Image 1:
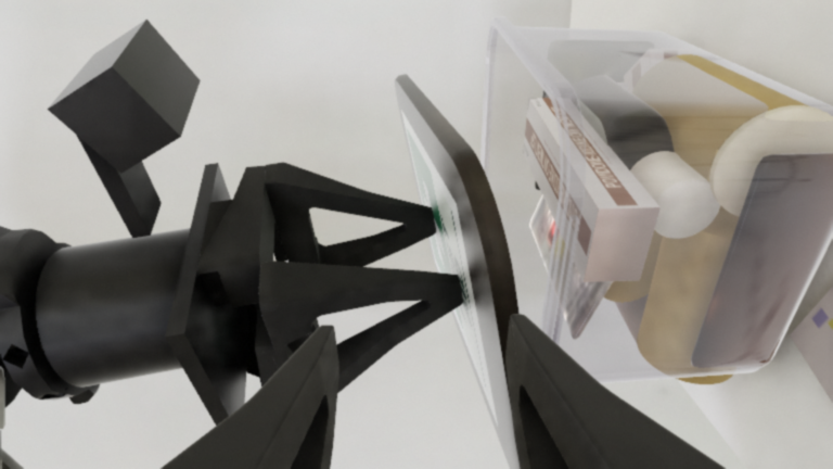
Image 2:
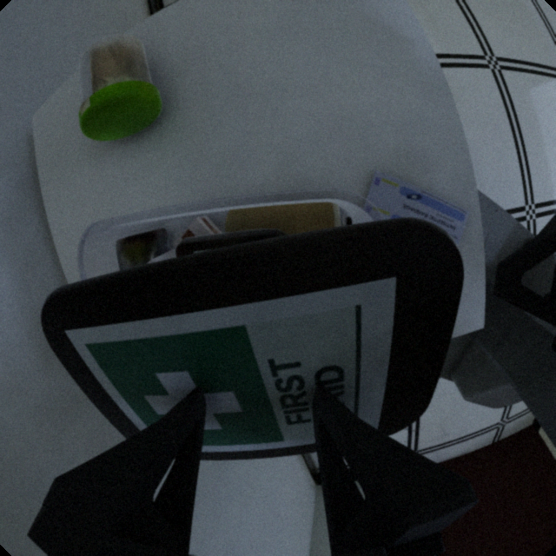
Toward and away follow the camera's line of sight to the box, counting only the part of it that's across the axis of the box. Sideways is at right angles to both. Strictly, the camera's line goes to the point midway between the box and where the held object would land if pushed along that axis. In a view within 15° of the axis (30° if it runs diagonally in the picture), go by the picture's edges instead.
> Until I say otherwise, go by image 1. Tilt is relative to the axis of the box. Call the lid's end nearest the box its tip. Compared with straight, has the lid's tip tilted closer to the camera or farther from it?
Farther from the camera.
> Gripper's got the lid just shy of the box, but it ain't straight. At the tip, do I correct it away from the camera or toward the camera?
Toward
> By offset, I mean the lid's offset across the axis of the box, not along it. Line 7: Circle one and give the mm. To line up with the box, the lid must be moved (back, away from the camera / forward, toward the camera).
Back, away from the camera, 13 mm
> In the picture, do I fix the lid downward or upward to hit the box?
Fix it upward in the picture.
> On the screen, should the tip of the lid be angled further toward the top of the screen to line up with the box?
No
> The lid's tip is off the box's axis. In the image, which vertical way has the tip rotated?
Up
